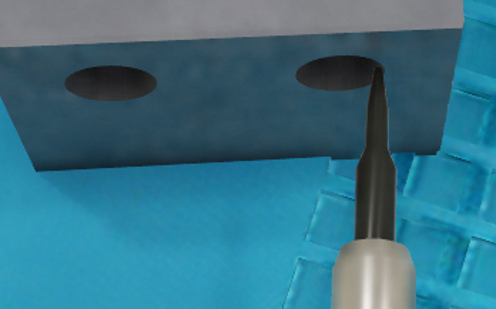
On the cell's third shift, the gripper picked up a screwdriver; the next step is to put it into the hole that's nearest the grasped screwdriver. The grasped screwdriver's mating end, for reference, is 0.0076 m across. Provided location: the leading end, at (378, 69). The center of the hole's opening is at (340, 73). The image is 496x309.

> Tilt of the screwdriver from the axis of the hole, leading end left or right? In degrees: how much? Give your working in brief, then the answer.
Leading end at (378, 69)
20 mm back along its center line: (374, 271)
If it were straight, that would be at (395, 275)
The difference has a component of 20.9 px left
At about 11.04 px/mm, that's 20.9 / 11.04 = 1.9 mm
Its tail end leans asin(1.9 / 20) = 5° that way, so its leading end points right
Answer: 5 degrees right

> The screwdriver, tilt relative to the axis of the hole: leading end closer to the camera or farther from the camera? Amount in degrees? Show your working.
Leading end at (378, 69)
20 mm back along its center line: (374, 271)
If it were straight, that would be at (395, 275)
The difference has a component of 3.7 px closer to the camera
At about 3.1 px/mm, that's 3.7 / 3.1 = 1.2 mm
Its tail end leans asin(1.2 / 20) = 3° that way, so its leading end points farther from the camera
Answer: 3 degrees farther

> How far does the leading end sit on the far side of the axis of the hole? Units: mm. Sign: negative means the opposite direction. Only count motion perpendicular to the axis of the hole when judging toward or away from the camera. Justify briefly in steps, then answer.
Leading end at (378, 69), hole at (340, 73)
Gap along the axis ≈ 1.1 mm
Pushed straight in, it lands at (377, 57)
Its miss has a component of 13.1 px closer to the camera
Scale that way ≈ 4.24 px/mm
Offset = 13.1 / 4.24 = 3.1 mm
Answer: -3.1

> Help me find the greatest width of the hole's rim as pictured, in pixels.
89

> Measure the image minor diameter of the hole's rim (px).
35

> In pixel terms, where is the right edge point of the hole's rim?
(384, 70)

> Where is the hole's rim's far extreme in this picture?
(342, 90)

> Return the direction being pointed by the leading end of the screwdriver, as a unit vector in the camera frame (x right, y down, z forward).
[0.00, -0.97, 0.24]

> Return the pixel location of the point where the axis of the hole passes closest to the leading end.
(341, 84)
